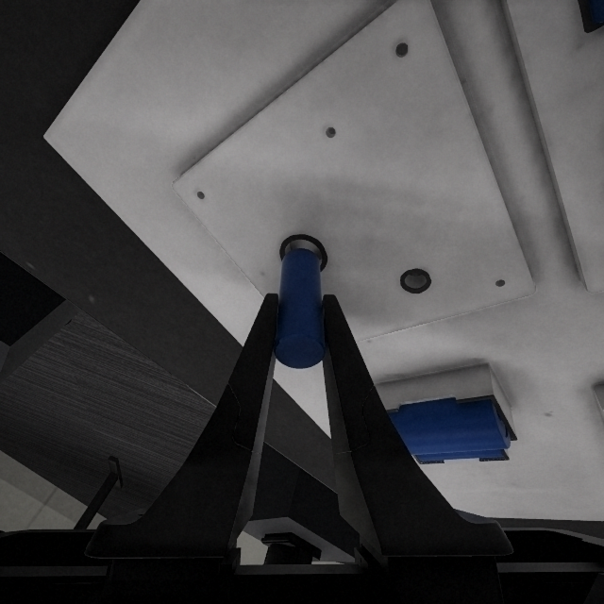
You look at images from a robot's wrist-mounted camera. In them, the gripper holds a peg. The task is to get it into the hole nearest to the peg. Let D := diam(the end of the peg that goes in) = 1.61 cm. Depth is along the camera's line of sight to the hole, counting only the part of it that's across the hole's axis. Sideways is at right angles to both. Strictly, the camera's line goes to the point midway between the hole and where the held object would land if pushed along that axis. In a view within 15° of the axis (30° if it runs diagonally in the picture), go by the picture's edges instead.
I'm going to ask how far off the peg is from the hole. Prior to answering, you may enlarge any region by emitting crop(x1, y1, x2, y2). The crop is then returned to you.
crop(200, 200, 360, 360)
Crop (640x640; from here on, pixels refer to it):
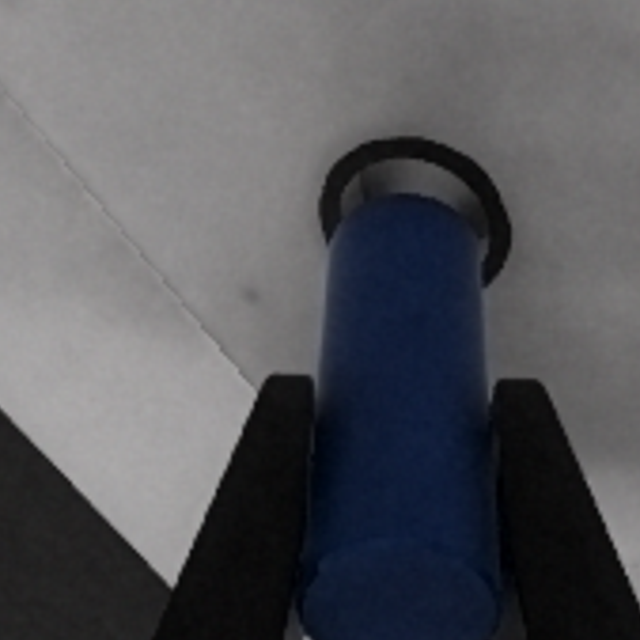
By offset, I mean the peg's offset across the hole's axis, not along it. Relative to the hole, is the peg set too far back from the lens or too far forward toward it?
Too far forward toward the lens, 2 mm.
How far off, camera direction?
2 mm too close to the camera.
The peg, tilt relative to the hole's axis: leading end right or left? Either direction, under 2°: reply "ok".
left
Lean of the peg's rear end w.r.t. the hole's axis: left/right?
right
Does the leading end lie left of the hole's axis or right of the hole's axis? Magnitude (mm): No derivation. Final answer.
0 mm
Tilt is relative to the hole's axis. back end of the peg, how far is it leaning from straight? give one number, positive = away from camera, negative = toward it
-6°
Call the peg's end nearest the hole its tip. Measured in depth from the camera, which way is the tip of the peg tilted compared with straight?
Away from the camera
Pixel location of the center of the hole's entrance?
[413, 226]
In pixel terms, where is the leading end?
[404, 256]
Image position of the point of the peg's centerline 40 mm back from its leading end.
[402, 526]
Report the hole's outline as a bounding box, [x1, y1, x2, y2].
[339, 158, 489, 290]
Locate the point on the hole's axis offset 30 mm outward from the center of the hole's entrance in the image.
[334, 397]
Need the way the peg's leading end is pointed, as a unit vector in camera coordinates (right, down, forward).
[0.00, -0.64, 0.77]
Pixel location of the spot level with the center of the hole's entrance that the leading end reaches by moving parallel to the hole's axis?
[423, 214]
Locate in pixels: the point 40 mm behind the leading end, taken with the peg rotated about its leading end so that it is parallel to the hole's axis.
[283, 520]
